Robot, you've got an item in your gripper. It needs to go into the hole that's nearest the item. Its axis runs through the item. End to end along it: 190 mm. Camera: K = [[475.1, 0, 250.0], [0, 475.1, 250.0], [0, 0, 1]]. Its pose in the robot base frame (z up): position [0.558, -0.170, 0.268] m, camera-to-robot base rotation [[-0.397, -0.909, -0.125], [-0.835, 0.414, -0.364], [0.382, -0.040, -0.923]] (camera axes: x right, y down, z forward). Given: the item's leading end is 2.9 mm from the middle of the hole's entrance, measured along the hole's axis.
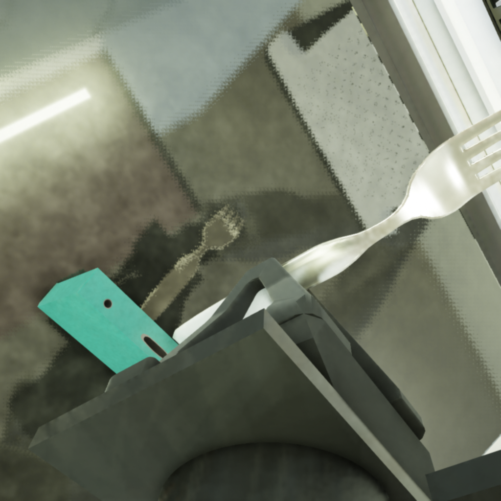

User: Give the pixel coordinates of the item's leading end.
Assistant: (176, 341)
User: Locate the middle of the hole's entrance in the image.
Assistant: (156, 348)
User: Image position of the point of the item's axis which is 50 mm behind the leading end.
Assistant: (261, 293)
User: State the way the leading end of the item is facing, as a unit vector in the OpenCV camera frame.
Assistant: [-0.79, 0.48, 0.38]
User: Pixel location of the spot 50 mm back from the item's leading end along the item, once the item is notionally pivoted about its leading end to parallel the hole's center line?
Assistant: (255, 328)
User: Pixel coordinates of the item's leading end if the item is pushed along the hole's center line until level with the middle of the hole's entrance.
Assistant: (172, 342)
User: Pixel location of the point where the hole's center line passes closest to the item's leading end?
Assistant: (159, 347)
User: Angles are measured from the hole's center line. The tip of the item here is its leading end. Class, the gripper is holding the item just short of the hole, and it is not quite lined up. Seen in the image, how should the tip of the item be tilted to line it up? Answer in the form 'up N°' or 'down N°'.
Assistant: up 16°
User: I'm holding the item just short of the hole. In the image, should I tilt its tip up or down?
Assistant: Up
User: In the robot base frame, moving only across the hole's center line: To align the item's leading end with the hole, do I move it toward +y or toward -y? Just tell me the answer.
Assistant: +y
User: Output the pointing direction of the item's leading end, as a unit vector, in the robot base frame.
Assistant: [-0.18, 0.72, -0.67]
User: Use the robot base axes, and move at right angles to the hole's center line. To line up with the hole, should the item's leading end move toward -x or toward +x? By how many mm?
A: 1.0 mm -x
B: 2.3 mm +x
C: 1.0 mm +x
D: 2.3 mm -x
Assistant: B
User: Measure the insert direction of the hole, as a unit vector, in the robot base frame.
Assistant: [0.00, 0.47, -0.88]
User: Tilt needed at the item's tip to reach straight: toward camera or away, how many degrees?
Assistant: Away, 14°
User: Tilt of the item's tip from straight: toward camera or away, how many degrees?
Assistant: Toward, 14°
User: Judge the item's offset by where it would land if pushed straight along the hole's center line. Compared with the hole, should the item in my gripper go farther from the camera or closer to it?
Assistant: It should go closer to the camera.
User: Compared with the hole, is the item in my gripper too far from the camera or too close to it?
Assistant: It's too far from the camera.
